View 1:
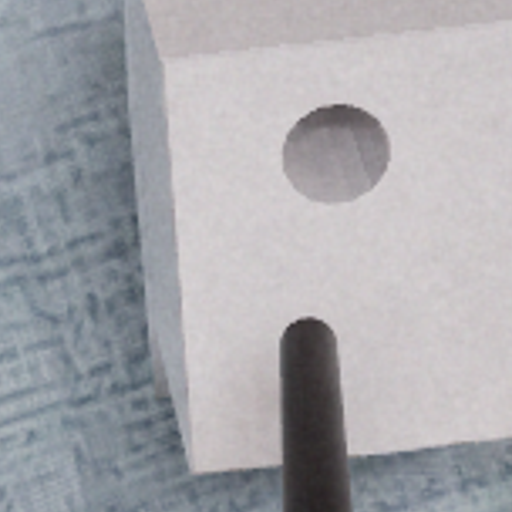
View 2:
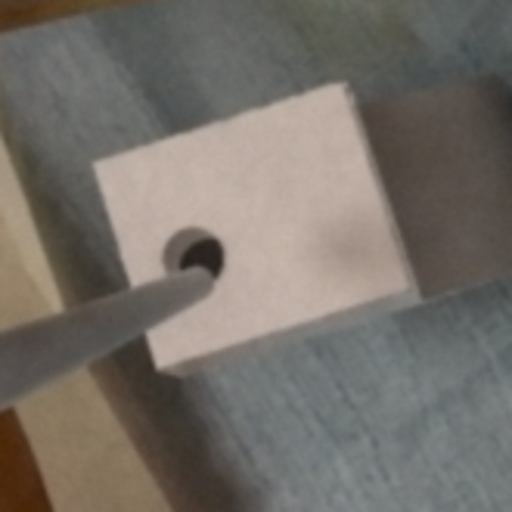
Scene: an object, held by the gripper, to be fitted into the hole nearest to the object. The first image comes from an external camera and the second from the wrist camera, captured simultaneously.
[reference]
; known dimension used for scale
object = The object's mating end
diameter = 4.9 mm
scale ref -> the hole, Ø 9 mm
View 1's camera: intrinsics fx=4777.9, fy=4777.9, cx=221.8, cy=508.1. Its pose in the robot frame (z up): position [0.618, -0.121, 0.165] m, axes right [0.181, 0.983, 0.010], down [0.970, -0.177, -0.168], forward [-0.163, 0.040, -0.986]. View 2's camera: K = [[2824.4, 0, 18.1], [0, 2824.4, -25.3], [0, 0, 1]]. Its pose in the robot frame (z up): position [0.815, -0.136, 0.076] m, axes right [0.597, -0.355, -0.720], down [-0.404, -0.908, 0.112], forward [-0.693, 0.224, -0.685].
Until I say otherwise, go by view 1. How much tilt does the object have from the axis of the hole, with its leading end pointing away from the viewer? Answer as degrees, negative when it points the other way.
6
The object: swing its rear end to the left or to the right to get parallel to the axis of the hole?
Right
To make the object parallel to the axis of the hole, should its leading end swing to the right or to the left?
Left
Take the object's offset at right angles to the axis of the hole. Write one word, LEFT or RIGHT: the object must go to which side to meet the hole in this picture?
RIGHT
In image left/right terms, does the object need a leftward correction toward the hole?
No
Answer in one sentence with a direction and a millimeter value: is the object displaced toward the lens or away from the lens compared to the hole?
It is displaced 0.7 mm away from the lens.
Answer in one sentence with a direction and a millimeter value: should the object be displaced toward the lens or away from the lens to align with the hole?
It should be displaced 0.7 mm toward the lens.
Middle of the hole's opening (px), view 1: [336, 154]
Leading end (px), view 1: [308, 339]
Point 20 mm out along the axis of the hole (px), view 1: [372, 261]
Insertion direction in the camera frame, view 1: [-0.12, -0.49, 0.86]
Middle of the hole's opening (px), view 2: [193, 258]
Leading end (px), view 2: [199, 282]
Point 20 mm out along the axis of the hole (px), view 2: [176, 247]
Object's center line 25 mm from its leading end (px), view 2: [169, 295]
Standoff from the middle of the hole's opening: 27.7 mm
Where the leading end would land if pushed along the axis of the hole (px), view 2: [220, 294]
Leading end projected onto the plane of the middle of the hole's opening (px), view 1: [262, 186]
